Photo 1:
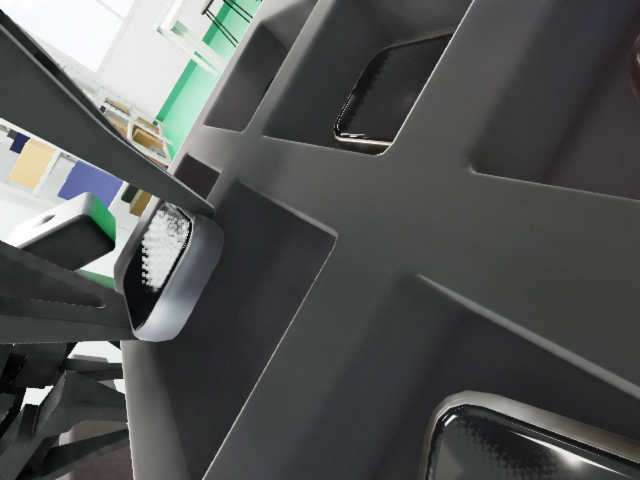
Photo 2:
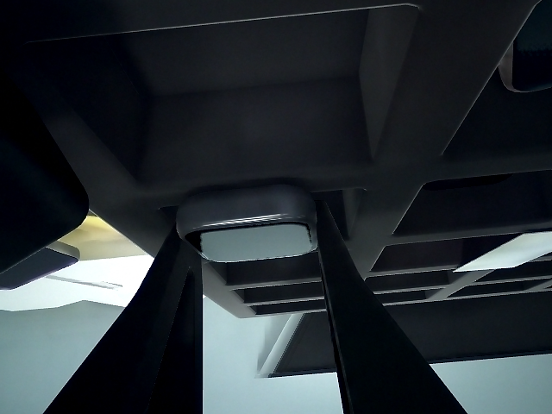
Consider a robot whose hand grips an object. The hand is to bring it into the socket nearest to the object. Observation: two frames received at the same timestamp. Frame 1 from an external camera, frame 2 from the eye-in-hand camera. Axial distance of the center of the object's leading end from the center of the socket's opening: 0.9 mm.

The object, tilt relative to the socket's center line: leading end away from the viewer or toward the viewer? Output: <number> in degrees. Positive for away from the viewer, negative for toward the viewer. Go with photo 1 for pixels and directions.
0
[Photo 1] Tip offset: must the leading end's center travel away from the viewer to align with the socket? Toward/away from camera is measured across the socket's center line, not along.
No
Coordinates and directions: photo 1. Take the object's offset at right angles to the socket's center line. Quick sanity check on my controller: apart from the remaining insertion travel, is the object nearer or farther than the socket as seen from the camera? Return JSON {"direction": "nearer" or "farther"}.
{"direction": "farther"}
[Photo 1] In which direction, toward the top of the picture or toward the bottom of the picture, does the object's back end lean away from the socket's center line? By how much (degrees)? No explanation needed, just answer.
Down, 1°
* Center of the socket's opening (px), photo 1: x=217, y=296
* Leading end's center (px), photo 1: x=187, y=268
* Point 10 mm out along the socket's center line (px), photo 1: x=181, y=286
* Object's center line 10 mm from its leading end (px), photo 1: x=156, y=258
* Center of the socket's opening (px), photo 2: x=267, y=227
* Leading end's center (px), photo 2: x=251, y=207
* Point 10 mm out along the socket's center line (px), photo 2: x=270, y=255
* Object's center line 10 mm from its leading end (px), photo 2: x=253, y=240
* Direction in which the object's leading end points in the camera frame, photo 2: [-0.07, -0.95, 0.31]
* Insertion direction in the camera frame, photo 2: [-0.08, -0.94, 0.32]
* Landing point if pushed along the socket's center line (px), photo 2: x=251, y=204
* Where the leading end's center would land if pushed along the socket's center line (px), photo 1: x=190, y=268
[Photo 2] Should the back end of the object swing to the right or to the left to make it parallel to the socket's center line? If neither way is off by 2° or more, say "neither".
neither
